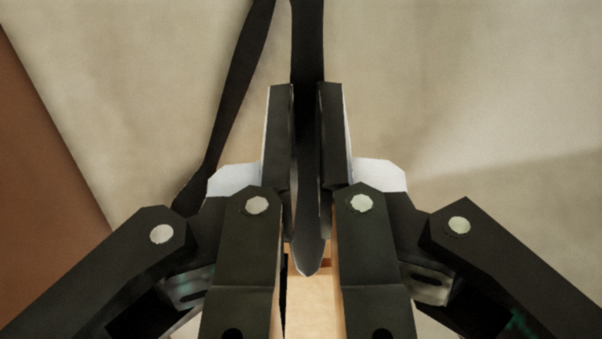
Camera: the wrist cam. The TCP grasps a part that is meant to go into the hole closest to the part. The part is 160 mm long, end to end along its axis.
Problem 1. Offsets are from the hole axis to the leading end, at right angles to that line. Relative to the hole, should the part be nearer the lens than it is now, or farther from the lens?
Farther
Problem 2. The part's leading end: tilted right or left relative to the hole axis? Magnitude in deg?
left, 1°
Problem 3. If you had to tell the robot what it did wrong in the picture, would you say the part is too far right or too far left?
I'd say it's too far left.
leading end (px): (307, 274)
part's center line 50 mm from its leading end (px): (305, 152)
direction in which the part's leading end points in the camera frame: [0.02, 0.84, 0.55]
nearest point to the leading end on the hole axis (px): (319, 258)
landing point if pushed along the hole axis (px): (307, 279)
